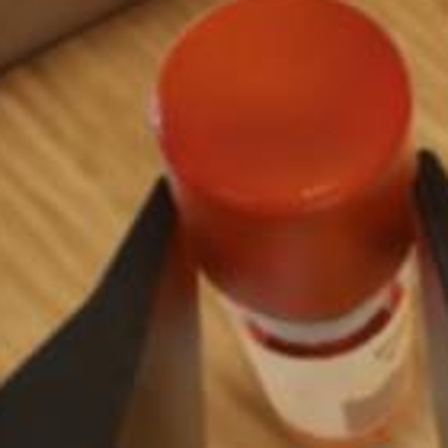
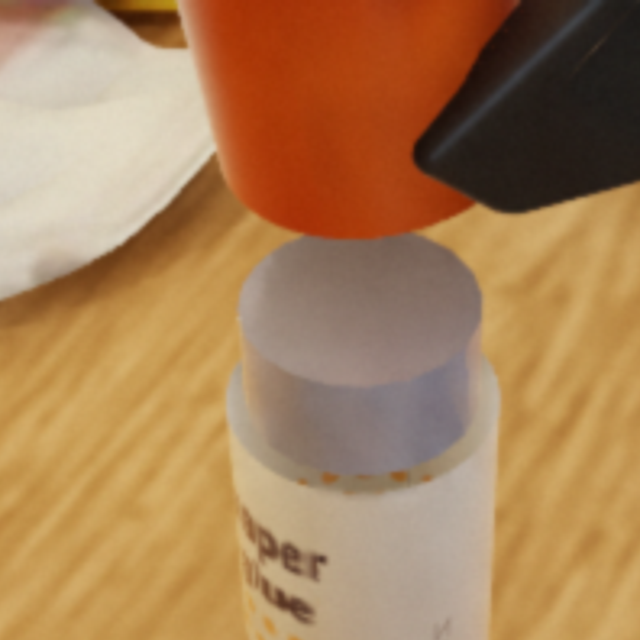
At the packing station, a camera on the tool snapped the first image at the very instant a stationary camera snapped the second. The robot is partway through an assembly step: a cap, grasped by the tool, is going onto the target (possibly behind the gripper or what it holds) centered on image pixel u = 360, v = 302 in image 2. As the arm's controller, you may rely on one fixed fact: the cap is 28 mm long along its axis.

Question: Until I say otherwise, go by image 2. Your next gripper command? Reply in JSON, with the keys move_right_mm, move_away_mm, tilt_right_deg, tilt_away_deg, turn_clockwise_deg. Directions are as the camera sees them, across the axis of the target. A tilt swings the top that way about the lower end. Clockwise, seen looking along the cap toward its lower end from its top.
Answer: {"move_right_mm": -1.9, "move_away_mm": -0.9, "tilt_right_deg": 8, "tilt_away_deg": 3, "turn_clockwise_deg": 0}
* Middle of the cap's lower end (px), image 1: [301, 212]
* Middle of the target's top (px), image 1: [307, 239]
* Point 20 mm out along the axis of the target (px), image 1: [298, 190]
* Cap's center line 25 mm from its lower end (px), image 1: [287, 104]
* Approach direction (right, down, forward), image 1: [0.06, 0.40, 0.91]
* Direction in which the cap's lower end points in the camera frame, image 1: [0.06, 0.53, 0.84]
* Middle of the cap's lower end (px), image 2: [377, 130]
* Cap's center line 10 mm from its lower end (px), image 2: [358, 34]
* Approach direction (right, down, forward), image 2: [-0.01, 0.70, 0.71]
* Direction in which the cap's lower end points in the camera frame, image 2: [0.13, 0.65, 0.75]
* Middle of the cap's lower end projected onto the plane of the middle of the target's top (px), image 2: [380, 295]
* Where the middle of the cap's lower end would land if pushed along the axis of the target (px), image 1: [309, 255]
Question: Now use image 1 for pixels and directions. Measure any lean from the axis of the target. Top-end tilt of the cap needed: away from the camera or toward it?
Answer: The top end needs tilting 9° toward the camera.
